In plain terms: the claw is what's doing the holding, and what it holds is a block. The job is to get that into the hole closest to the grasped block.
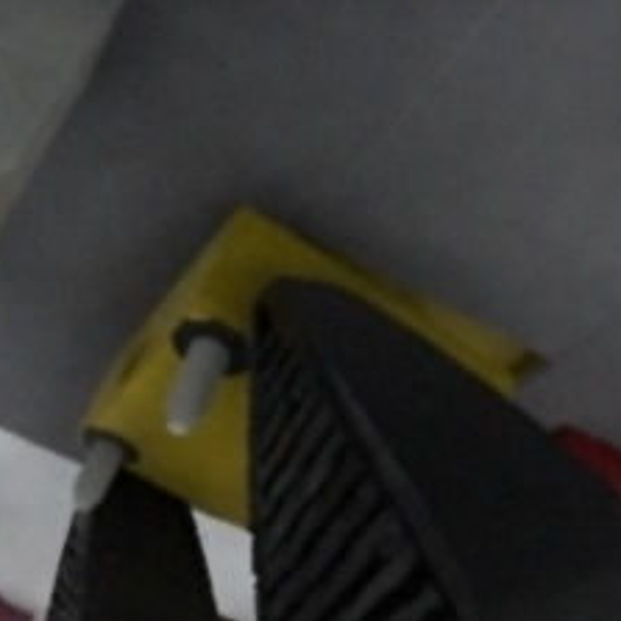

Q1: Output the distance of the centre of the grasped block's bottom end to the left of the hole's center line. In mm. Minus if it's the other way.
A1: 8
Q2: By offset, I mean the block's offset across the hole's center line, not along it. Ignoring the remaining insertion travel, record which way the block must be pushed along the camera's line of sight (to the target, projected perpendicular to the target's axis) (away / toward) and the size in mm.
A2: Away, 10 mm
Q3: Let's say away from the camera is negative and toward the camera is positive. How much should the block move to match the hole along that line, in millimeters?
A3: -10 mm
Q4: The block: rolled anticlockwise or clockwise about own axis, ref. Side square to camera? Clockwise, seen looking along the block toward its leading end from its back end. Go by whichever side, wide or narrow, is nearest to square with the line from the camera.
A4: clockwise
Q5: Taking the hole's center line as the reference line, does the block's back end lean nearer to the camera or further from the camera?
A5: nearer
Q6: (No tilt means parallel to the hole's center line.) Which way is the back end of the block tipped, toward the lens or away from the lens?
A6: Toward the lens
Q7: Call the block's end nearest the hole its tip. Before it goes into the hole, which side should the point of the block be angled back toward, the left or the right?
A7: It should be angled back toward the left.
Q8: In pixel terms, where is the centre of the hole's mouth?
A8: (349, 377)
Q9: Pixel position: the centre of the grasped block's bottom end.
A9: (300, 363)
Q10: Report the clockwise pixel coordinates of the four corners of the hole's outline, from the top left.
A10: (299, 233), (553, 363), (380, 471), (165, 382)
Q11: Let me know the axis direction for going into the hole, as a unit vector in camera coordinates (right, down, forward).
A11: [0.19, -0.66, 0.73]
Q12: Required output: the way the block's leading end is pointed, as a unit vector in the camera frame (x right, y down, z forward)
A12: [0.30, -0.62, 0.73]
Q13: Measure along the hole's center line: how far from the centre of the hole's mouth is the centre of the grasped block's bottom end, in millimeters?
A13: 5 mm
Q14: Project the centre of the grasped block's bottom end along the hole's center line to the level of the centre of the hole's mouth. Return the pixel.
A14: (304, 336)
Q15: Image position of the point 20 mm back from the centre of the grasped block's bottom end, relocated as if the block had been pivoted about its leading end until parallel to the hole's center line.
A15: (280, 479)
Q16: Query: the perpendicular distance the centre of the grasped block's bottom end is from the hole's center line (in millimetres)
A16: 13
